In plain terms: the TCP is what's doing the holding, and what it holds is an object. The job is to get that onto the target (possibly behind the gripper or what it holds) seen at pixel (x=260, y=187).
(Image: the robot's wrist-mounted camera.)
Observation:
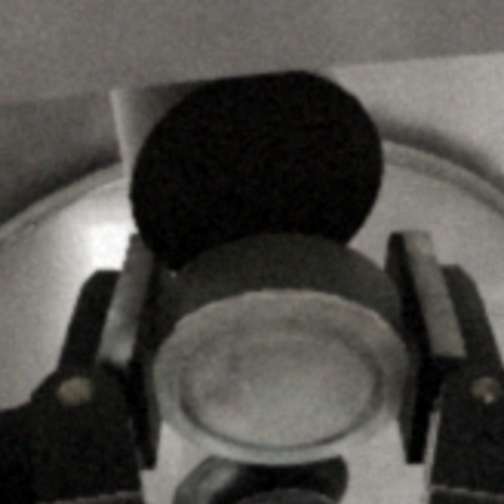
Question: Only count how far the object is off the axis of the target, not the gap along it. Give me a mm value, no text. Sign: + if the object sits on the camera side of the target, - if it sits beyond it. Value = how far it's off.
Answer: -21

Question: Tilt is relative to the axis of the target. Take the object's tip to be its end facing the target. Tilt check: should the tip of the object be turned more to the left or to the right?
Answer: left

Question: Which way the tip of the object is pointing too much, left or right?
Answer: It points too much to the right.
